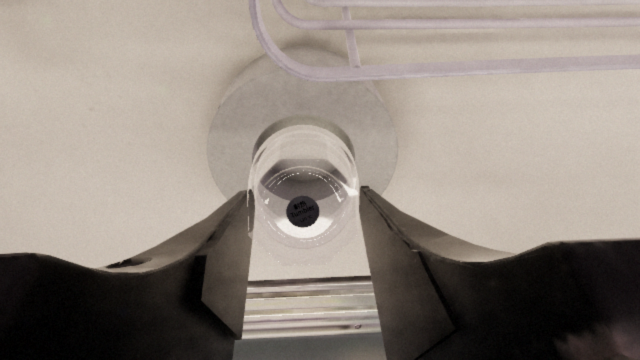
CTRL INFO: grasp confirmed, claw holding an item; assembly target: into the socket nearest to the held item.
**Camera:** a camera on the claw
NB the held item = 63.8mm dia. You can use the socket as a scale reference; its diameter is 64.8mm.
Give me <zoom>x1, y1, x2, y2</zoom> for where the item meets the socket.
<zoom>120, 20, 440, 340</zoom>
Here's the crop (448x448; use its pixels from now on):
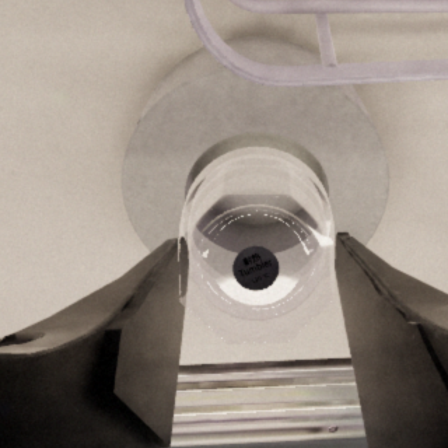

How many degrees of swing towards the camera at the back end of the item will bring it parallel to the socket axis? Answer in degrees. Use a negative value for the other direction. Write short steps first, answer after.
If it were straight, the item would be seen about 35° from end-on
It's seen about 11° from end-on
Its back end leans 35 - 11 = 24° towards the camera, so its leading end points away from the camera
So: -24

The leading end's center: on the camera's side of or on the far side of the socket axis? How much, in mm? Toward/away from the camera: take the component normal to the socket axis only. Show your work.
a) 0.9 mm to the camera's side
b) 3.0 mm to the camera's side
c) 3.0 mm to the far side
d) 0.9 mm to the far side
Leading end at (257, 221), socket at (257, 199)
Gap along the axis ≈ 13.3 mm
Pushed straight in, it lands at (257, 204)
Its miss has a component of 5.5 px away from the camera
Scale that way ≈ 1.86 px/mm
Offset = 5.5 / 1.86 = 3.0 mm
So: c

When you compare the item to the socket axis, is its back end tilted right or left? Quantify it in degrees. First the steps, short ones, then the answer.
Leading end at (257, 221)
50 mm back along its center line: (257, 251)
If it were straight, that would be at (259, 304)
The difference has a component of 0.8 px left
At about 2.97 px/mm, that's 0.8 / 2.97 = 0.3 mm
Its back end leans asin(0.3 / 50) = 0° that way
So: 0°

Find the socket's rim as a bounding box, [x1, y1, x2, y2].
[185, 132, 329, 255]

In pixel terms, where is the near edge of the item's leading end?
(256, 146)

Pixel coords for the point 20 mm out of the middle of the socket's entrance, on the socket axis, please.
(258, 224)

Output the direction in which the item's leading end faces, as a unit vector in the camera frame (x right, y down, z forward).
[-0.04, -0.20, 0.98]
